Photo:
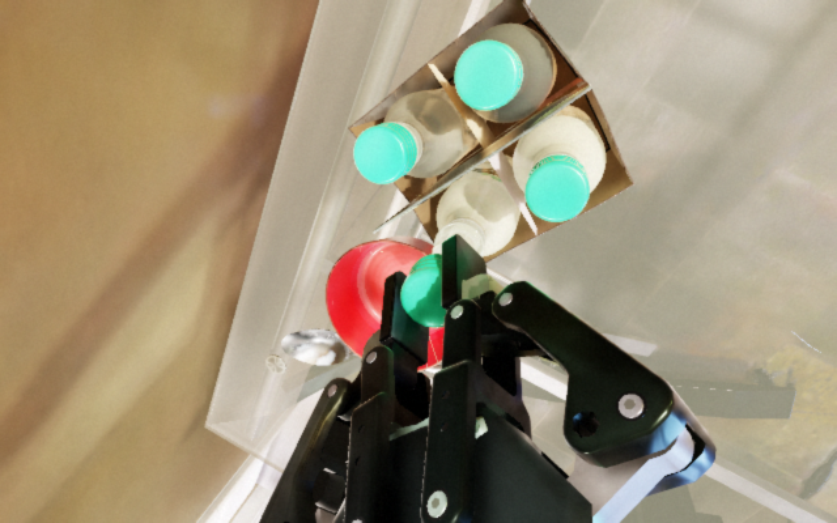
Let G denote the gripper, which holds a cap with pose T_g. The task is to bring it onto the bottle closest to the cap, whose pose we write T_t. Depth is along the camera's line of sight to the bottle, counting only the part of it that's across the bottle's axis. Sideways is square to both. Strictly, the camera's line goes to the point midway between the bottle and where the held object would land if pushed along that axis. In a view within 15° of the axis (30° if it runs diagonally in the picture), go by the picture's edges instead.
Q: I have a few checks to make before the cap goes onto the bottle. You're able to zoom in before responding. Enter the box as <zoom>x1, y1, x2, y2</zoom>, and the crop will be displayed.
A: <zoom>370, 190, 510, 330</zoom>
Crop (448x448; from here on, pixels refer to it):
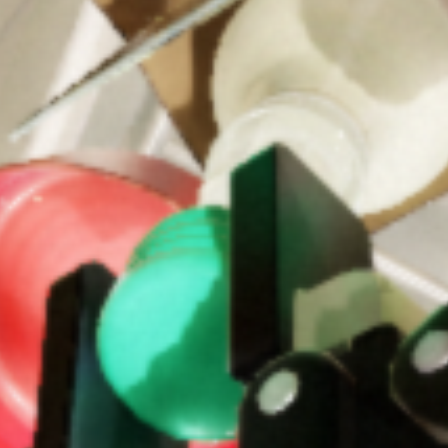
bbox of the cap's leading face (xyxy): [127, 201, 321, 377]
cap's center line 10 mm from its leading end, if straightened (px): (204, 325)
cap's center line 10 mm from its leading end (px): (208, 328)
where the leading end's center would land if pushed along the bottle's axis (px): (263, 223)

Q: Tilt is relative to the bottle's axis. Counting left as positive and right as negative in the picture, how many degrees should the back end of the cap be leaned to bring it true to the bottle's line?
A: 4°

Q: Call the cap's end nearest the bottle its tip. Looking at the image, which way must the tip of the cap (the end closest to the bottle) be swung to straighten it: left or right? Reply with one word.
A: right
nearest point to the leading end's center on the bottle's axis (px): (220, 292)
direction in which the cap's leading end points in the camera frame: [0.23, -0.42, 0.88]

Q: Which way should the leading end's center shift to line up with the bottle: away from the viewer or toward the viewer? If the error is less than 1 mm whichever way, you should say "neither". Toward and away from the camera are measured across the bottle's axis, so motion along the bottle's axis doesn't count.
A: neither
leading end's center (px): (223, 292)
